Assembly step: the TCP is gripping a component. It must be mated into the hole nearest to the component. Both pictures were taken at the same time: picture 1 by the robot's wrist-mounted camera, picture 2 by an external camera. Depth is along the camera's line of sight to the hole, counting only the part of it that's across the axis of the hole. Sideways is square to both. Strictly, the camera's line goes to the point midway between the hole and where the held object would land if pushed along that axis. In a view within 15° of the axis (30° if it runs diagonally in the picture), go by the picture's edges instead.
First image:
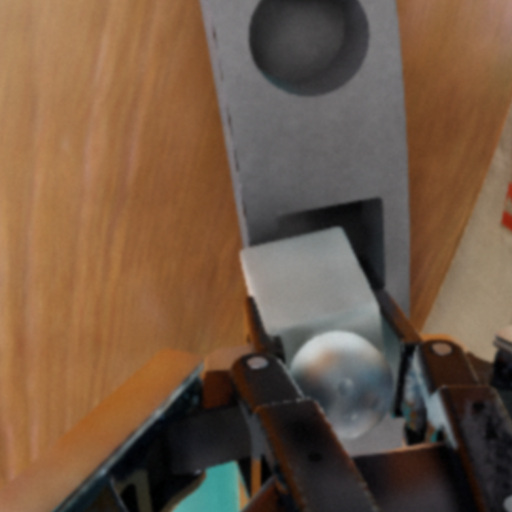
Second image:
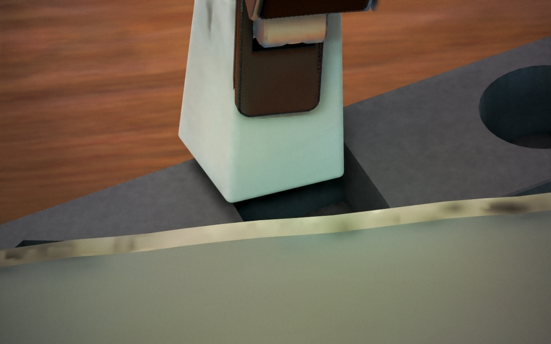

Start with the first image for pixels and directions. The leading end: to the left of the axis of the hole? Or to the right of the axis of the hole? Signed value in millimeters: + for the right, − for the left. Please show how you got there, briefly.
Leading end at [299, 284], hole at [333, 254]
Gap along the axis ≈ 4.8 mm
Pushed straight in, it lands at [297, 277]
Its miss has a component of 42.9 px to the left
Scale that way ≈ 2.88 px/mm
Offset = 42.9 / 2.88 = 14.9 mm
Answer: -14.9
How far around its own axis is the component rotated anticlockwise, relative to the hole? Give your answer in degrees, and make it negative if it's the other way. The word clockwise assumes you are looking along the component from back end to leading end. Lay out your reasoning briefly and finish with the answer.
Across its leading end, its midline runs from [249, 296] to [349, 273]
Matched to the hole, that would run from [248, 293] to [349, 275]
So it's rolled about 3° anticlockwise
Answer: +3
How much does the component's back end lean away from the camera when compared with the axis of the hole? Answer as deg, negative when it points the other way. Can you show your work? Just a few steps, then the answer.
If it were straight, the component would be seen about 34° from end-on
It's seen about 23° from end-on
Its back end leans 34 - 23 = 11° nearer to the camera, so its leading end points further from the camera
Answer: -11
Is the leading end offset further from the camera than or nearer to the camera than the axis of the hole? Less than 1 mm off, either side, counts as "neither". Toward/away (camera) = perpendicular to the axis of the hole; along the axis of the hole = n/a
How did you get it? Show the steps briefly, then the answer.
The first image: leading end at [299, 284], hole at [333, 254]
The second image: leading end at [260, 156], hole at [301, 191]
Let g be the gap along the axis, d the offset away from the first image's camera, and s the offset to the right in the first image
s ≈ -14.9 mm
In the first image it looks 3.6 mm out along the axis: 0.54 g + 0.84 d + 0.06 s = 3.6
In the second image it looks 11.0 mm out along the axis: 0.75 g - 0.38 d - 0.55 s = 11.0
Solving: g = 4.9 mm, d = 2.2 mm
Answer: further
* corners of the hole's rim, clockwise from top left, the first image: [274, 216], [382, 196], [385, 288], [286, 309]
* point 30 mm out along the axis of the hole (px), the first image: [358, 301]
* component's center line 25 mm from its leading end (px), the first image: [312, 315]
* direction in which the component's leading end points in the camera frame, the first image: [0.01, -0.29, 0.96]
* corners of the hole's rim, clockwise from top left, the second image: [214, 173], [336, 131], [392, 209], [264, 255]
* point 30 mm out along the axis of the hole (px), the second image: [290, 107]
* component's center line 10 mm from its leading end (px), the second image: [261, 127]
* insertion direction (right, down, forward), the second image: [0.10, 0.75, 0.65]
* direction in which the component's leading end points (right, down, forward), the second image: [-0.05, 0.81, 0.58]
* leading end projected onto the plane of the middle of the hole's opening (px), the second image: [261, 170]
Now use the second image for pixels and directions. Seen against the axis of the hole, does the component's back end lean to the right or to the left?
right
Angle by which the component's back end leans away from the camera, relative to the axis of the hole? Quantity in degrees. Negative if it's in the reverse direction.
+5
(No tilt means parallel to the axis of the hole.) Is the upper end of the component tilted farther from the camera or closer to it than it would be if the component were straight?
farther
